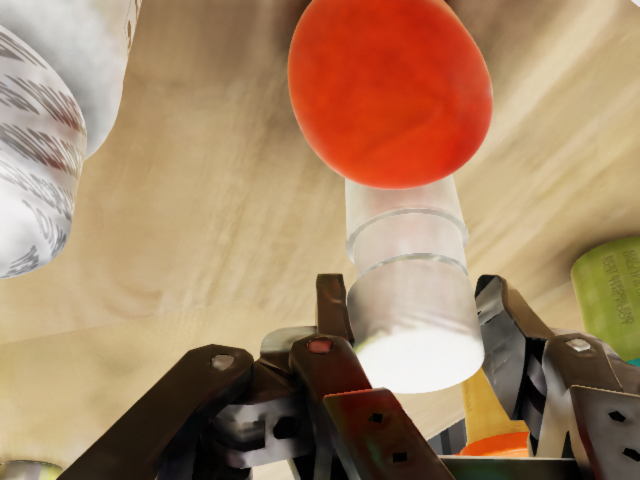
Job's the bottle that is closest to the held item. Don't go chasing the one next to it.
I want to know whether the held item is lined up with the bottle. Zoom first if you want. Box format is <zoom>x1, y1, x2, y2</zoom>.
<zoom>310, 190, 540, 420</zoom>
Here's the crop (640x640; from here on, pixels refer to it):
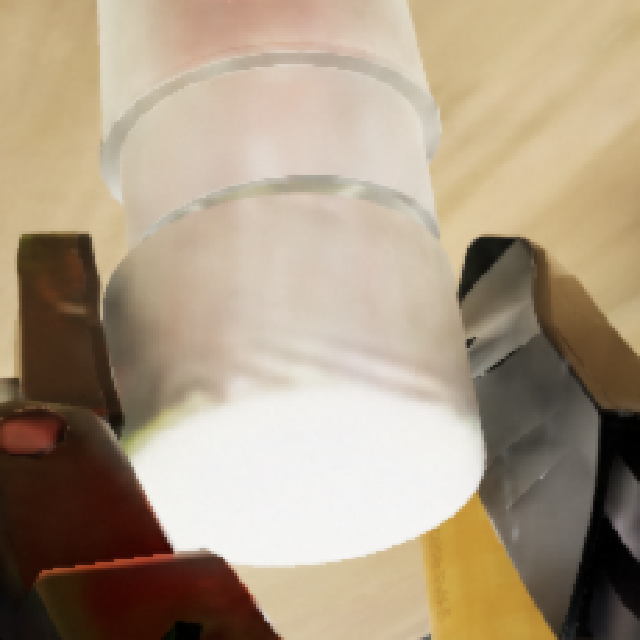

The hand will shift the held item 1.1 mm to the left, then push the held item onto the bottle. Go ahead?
Not yet. That move goes the wrong way. Tilt the held item's tail end 5° away from the viewer, pivoting on its leading end. Move the held item 1.1 mm to the right. Then push it straight on.

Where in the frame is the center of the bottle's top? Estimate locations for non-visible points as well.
[283, 261]

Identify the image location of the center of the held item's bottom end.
[276, 299]

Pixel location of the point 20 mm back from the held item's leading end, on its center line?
[301, 490]

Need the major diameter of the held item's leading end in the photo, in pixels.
352 px

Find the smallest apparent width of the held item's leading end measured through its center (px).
196 px

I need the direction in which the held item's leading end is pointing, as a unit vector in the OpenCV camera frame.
[-0.02, -0.77, 0.63]

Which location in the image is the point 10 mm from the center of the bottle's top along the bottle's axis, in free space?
[294, 355]

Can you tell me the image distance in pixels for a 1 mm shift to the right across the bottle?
10.6

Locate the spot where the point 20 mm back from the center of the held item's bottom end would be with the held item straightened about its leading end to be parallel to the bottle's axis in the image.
[299, 500]

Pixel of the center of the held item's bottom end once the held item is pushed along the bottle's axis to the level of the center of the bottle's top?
[272, 264]
